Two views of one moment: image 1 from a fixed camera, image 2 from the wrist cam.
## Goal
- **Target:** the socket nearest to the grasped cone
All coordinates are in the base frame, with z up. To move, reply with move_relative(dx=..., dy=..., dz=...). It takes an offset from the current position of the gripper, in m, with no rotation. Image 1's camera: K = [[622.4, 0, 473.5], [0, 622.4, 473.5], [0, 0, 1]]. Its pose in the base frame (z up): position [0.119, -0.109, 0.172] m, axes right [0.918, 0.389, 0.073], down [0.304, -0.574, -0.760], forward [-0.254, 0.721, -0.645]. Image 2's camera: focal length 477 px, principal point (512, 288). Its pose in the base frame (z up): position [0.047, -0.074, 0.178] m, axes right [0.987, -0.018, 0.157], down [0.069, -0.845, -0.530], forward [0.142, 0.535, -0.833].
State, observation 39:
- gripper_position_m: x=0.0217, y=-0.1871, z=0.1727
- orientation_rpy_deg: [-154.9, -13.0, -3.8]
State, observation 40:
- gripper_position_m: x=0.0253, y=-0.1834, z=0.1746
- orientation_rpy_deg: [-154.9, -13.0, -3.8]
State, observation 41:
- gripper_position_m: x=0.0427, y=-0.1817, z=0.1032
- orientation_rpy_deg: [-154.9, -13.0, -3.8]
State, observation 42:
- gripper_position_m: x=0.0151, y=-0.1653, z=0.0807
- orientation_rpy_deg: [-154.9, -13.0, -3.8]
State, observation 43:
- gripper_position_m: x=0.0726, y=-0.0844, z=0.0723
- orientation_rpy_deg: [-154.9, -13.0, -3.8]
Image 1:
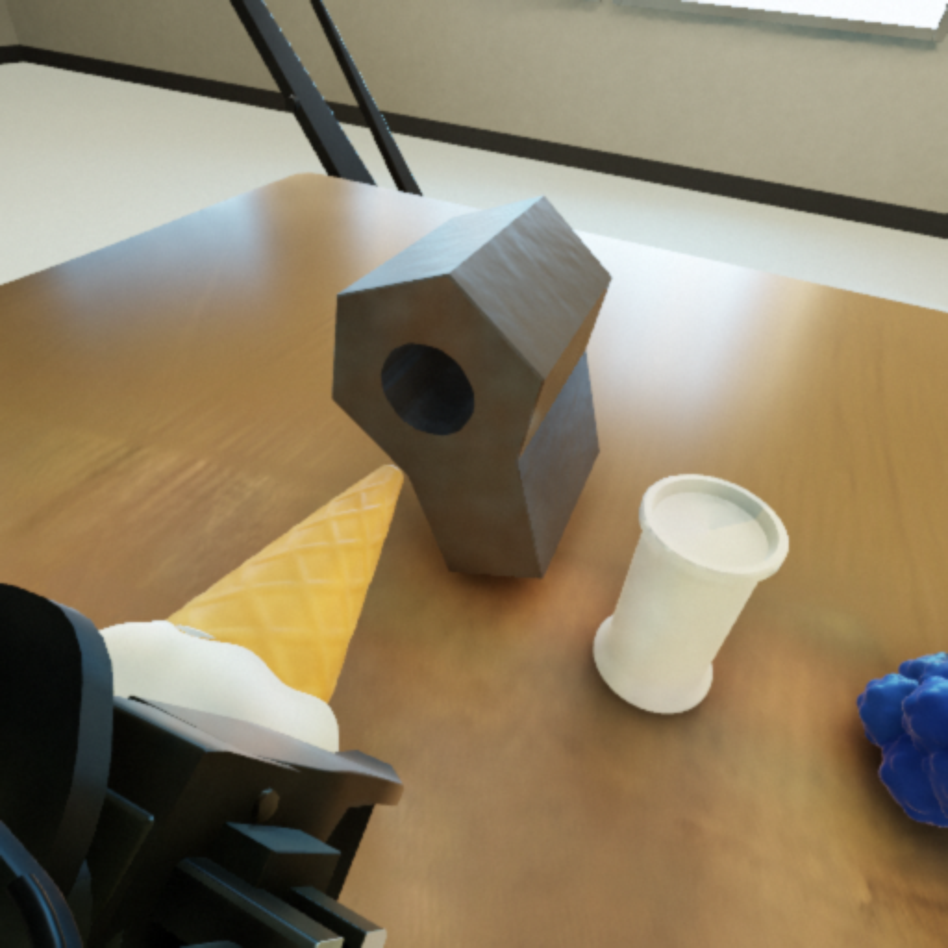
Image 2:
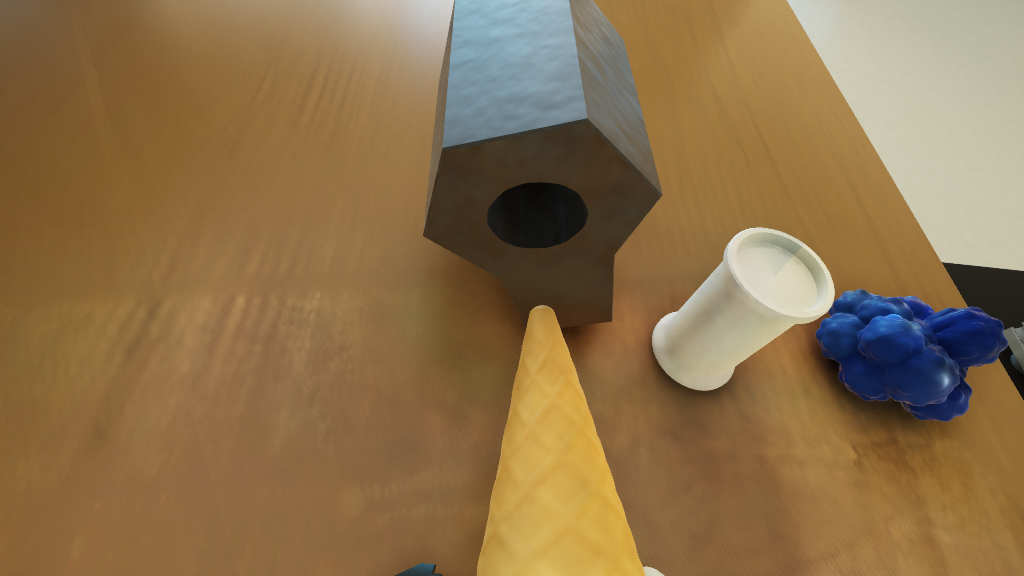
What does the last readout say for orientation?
[-154.9, -13.0, -3.8]

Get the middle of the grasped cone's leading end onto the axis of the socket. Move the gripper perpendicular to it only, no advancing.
move_relative(dx=-0.0019, dy=0.0000, dz=0.0087)

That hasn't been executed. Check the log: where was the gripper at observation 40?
x=0.0253, y=-0.1834, z=0.1746
